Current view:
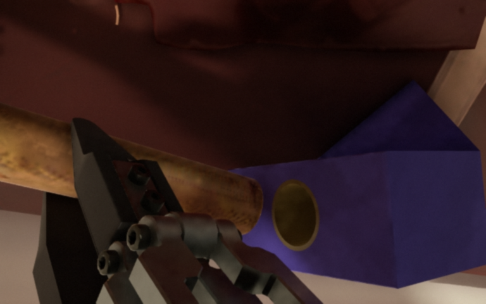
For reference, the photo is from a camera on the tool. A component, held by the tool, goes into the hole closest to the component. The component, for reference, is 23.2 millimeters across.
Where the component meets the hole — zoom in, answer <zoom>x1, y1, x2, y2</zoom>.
<zoom>140, 90, 350, 300</zoom>
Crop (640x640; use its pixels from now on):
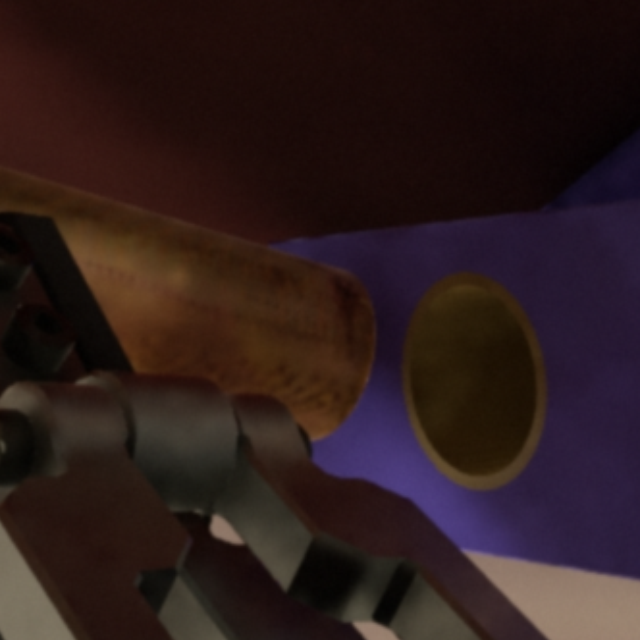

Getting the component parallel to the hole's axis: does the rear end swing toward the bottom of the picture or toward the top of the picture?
down

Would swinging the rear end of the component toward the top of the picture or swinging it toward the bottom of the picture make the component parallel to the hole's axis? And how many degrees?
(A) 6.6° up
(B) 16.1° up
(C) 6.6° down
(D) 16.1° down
D

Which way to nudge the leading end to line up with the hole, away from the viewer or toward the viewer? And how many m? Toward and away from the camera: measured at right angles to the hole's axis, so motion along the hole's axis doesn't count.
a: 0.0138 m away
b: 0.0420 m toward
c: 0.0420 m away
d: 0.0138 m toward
d
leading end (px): [327, 355]
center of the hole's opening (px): [469, 380]
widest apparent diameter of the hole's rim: 191 px
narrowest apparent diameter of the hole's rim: 125 px
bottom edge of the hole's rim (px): [480, 476]
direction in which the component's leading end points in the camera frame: [0.81, 0.27, 0.51]
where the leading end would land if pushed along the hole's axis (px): [400, 349]
